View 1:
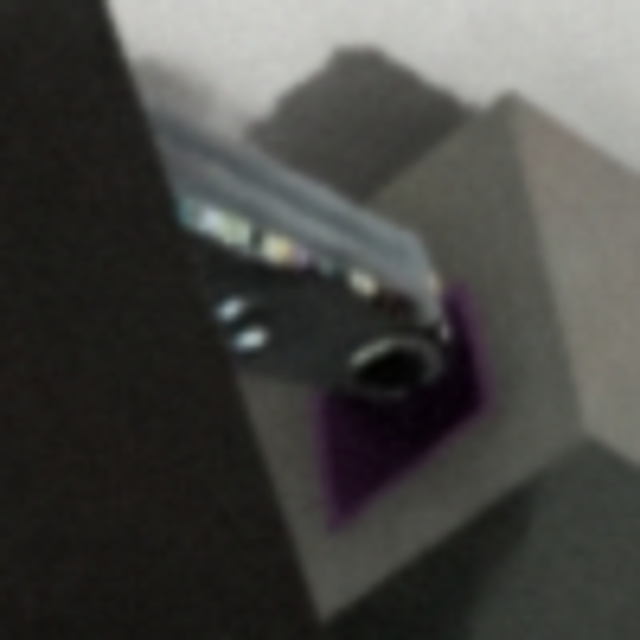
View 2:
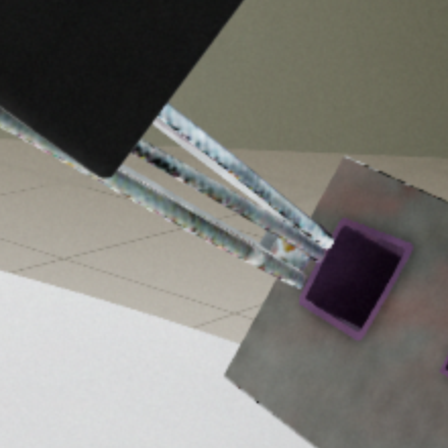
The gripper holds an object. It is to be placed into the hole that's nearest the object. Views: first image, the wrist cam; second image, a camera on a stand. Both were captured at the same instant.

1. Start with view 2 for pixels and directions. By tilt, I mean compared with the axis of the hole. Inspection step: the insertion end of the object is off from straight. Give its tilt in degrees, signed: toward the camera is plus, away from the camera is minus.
-4°
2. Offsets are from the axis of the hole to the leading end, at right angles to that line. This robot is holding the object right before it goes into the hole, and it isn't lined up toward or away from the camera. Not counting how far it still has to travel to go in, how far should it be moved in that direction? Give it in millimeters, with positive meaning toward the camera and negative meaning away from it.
+4.9 mm
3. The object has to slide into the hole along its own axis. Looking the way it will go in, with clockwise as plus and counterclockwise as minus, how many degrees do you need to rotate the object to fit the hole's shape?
-4°
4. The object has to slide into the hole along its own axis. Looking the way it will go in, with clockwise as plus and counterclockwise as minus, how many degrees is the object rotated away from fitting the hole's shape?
+4°
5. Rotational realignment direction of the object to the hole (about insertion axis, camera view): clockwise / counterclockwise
counterclockwise
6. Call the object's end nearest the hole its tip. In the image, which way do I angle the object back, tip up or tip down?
Tip up
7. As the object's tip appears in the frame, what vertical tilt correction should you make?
Tip tilted up
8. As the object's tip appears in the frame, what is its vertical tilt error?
Tip tilted down
